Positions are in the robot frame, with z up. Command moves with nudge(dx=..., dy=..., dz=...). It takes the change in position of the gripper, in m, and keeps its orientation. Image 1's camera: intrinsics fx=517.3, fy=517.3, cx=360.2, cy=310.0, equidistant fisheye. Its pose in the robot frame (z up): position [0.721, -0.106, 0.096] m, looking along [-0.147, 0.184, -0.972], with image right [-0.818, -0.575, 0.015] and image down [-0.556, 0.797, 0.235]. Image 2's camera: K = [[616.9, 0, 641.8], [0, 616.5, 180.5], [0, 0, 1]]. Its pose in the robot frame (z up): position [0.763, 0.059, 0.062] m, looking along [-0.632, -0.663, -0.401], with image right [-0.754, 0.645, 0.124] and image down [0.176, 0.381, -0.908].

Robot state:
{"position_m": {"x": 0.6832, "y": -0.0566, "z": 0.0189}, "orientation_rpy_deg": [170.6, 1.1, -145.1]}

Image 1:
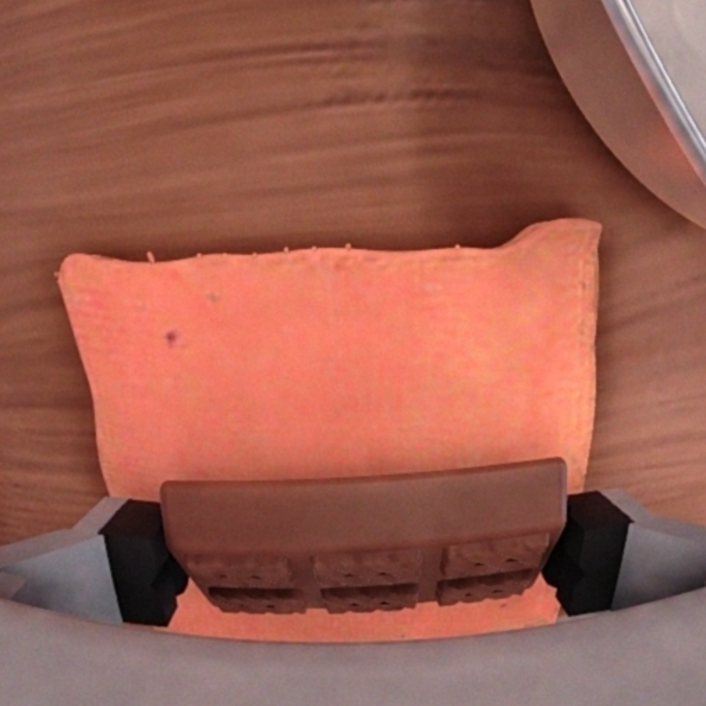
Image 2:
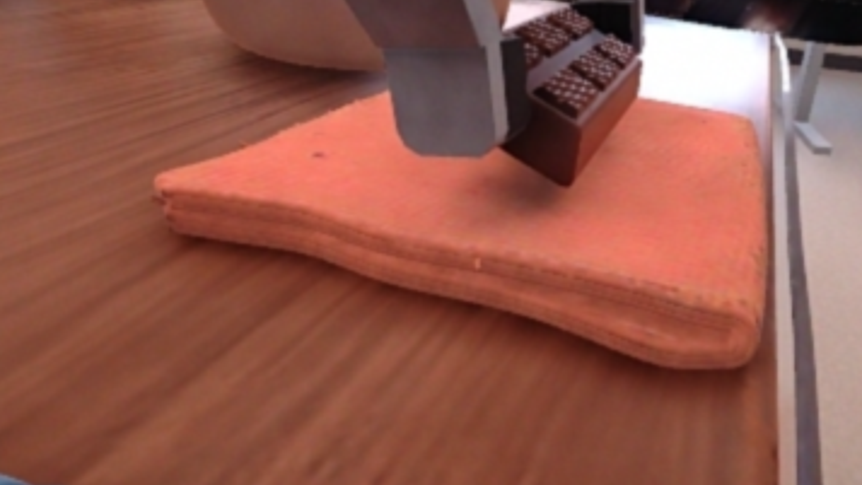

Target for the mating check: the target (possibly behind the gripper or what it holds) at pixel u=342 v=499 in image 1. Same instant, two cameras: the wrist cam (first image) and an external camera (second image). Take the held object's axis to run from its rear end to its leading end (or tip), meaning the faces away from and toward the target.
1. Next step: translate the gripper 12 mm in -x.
nudge(dx=-0.0120, dy=0.0000, dz=0.0000)
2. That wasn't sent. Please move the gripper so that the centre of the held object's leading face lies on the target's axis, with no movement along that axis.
nudge(dx=0.0034, dy=0.0031, dz=0.0000)
